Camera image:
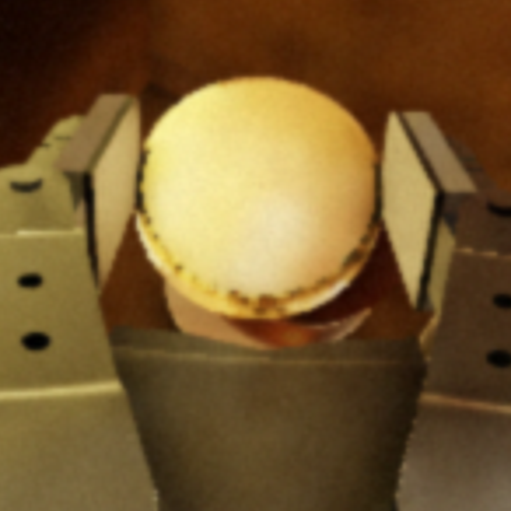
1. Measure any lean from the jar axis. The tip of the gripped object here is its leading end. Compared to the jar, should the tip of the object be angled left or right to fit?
Left.
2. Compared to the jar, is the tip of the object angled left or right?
Right.
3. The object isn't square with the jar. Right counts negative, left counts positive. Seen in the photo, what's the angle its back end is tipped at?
14°
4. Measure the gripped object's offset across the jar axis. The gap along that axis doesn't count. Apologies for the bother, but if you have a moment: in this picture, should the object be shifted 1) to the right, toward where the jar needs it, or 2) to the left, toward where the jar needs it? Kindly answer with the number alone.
1
